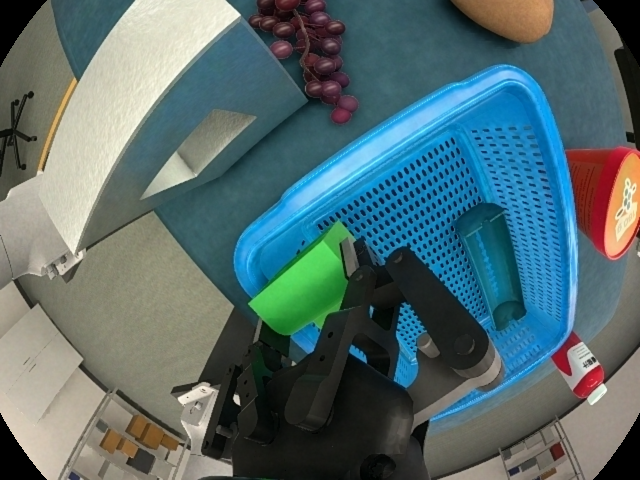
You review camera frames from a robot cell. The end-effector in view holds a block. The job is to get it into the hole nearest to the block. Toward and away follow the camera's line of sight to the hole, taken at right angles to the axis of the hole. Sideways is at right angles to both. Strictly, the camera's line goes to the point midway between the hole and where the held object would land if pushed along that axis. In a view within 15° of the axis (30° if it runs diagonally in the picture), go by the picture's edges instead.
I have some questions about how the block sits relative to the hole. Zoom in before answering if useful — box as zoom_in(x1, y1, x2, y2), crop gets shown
zoom_in(60, 20, 380, 340)
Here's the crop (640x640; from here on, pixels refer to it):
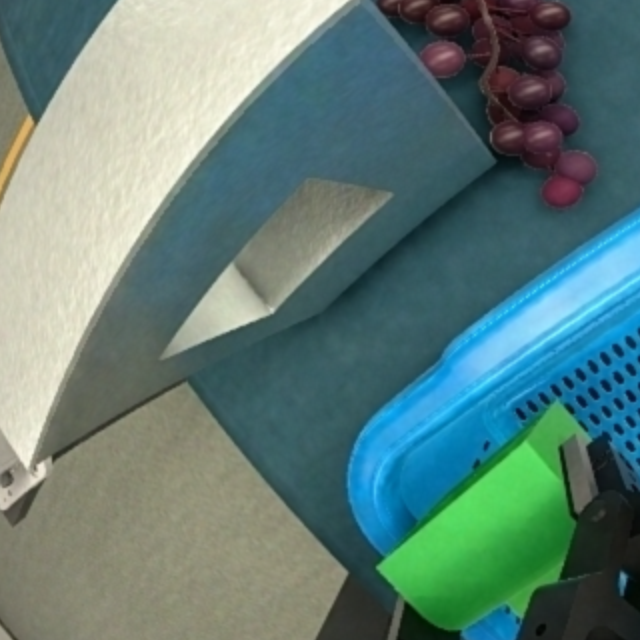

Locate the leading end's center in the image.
(474, 475)

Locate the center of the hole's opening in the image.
(283, 263)

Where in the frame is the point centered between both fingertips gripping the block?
(506, 527)

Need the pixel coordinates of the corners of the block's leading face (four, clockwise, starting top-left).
(443, 495), (557, 398), (526, 440), (374, 568)

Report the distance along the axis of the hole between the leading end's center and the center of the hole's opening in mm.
88.7 mm

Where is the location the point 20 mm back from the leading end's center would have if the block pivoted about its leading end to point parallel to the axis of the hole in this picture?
(511, 517)

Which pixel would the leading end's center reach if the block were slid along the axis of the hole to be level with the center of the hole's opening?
(297, 264)

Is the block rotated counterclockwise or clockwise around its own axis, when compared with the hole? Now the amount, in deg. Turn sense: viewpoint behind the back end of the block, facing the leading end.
0°

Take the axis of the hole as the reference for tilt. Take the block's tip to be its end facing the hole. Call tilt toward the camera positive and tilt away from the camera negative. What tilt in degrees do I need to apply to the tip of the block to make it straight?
+14°

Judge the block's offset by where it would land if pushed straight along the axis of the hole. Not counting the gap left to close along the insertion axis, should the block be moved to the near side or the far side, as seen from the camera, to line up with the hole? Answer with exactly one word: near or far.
near

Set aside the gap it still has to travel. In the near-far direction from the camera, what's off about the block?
It's too far from the camera.

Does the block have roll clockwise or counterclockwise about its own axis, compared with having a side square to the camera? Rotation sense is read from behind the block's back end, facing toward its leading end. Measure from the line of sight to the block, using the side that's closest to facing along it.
Counterclockwise
